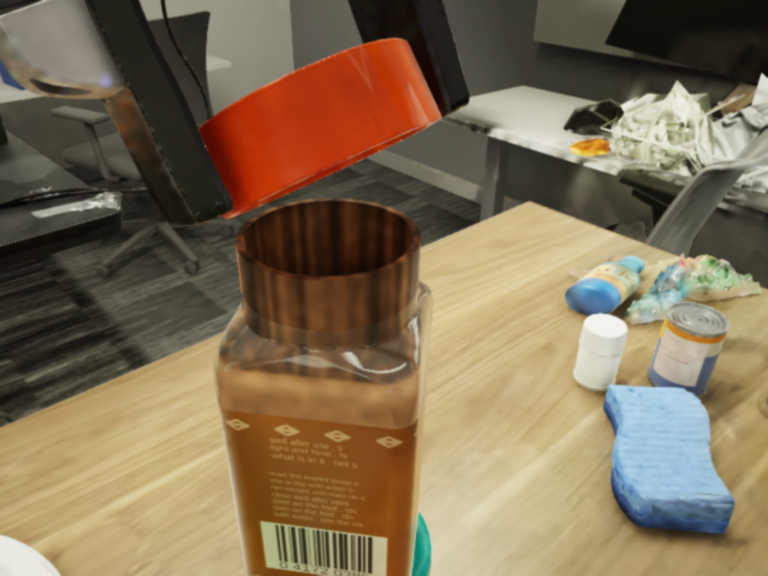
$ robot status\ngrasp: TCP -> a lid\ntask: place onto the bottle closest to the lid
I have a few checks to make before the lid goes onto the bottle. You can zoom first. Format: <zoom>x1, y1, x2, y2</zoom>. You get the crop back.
<zoom>130, 20, 480, 370</zoom>
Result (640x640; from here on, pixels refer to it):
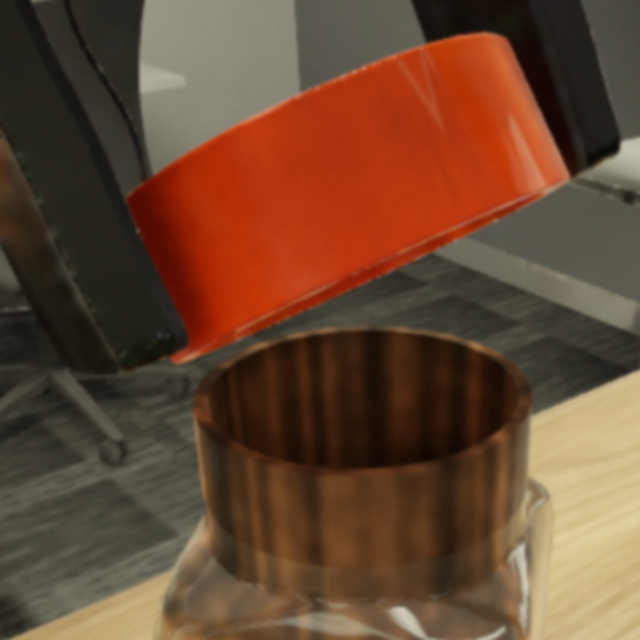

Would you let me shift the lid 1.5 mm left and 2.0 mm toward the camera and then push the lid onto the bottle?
No. That move goes the wrong way. Tilt the lid's upper end 23° right and 23° toward the camera, pivoting on its lower end. Shift the lid 1.5 mm left and 2.0 mm away from the camera. Then slide it straight on.

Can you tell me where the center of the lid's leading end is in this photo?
(372, 273)

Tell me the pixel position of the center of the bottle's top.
(362, 392)

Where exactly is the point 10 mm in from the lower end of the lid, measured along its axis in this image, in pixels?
(330, 182)

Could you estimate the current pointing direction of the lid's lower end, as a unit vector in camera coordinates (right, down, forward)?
[0.42, 0.89, 0.17]

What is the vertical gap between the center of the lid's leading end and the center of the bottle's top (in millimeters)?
14.6

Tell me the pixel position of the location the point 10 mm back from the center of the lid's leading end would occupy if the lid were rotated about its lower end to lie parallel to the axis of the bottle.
(369, 177)

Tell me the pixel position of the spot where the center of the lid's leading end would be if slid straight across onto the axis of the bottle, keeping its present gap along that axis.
(357, 267)

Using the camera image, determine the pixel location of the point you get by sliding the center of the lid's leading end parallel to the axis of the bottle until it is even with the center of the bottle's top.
(376, 400)
